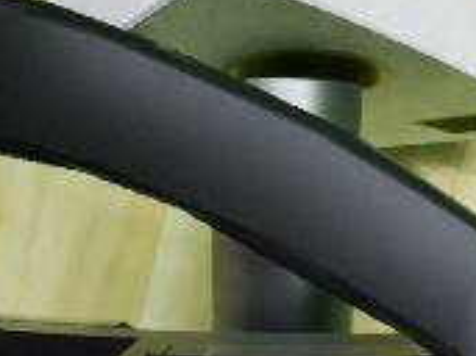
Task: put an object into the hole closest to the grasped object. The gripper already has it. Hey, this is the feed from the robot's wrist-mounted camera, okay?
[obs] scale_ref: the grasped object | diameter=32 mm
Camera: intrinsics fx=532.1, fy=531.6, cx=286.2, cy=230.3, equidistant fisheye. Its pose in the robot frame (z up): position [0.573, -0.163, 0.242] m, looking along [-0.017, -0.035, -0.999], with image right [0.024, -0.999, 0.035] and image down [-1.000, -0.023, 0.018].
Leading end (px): (287, 85)
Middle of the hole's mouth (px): (307, 76)
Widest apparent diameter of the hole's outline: 149 px
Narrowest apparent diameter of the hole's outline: 40 px
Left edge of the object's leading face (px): (213, 85)
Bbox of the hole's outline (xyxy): [233, 53, 382, 93]
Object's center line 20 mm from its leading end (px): (285, 178)
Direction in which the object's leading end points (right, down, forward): [0.03, -0.99, -0.15]
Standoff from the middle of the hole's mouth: 3 mm
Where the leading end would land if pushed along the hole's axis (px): (288, 71)
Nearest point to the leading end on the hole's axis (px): (307, 89)
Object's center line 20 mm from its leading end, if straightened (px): (285, 178)
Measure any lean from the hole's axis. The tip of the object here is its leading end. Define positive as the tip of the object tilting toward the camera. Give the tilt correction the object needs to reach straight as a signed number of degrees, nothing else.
-8
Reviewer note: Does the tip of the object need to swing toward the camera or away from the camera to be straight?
The tip needs to swing 8° away from the camera.
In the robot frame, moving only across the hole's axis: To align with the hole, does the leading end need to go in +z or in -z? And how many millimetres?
Hard to tell from this view: probably between 10 mm -z and 0 mm. A closer look or another angle would help.
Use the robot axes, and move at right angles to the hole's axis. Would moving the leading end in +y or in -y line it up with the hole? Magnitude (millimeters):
4 mm -y
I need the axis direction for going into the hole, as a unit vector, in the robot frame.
[1.00, 0.00, 0.00]
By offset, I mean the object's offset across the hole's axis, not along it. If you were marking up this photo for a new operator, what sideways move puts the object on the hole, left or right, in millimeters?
Right, 4 mm
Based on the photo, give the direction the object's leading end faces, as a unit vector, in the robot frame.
[0.99, 0.00, 0.13]
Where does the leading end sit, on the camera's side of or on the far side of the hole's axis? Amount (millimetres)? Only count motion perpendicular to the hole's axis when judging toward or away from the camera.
Unclear from this view: probably between 10 mm to the camera's side and 0 mm. A closer look or another angle would help.
